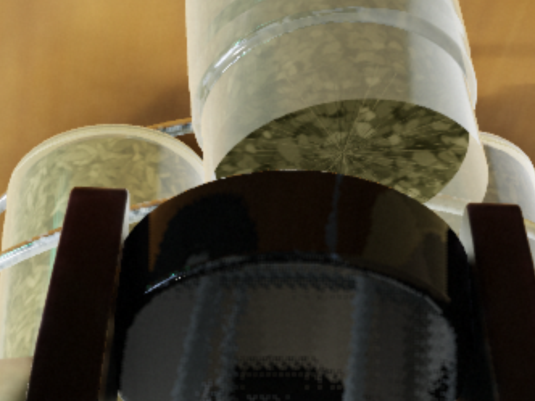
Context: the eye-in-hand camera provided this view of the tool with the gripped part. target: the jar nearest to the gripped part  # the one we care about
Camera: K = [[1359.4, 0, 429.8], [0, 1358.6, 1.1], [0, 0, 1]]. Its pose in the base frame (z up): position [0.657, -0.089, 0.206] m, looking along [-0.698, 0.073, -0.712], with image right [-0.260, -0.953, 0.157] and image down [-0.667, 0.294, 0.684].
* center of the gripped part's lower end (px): (294, 282)
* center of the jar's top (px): (342, 152)
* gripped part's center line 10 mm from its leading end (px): (292, 349)
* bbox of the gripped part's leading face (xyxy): [115, 168, 469, 377]
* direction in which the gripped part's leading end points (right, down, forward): [-0.05, -0.68, 0.73]
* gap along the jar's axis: 23.4 mm
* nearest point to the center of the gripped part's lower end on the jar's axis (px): (362, 289)
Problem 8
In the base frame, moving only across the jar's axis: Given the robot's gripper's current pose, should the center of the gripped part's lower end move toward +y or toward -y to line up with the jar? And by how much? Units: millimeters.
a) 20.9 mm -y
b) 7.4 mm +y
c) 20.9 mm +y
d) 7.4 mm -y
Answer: d
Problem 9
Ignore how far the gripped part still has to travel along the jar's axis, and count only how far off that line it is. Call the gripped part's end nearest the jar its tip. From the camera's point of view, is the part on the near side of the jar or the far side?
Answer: The near side.
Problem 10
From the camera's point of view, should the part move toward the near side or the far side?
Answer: Toward the far side.
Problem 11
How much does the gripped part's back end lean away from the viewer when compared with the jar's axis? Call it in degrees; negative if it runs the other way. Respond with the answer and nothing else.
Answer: -1
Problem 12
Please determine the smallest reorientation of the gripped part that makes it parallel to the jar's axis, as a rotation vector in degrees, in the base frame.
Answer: [6, -3, 0]
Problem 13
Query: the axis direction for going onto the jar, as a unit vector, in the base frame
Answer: [0.00, 0.00, -1.00]
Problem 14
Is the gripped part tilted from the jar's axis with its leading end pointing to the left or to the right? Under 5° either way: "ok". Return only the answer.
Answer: right
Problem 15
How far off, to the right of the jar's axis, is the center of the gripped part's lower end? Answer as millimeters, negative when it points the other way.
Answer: -8.6
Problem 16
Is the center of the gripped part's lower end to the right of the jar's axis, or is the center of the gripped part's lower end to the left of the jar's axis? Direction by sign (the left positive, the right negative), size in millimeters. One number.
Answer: +8.6
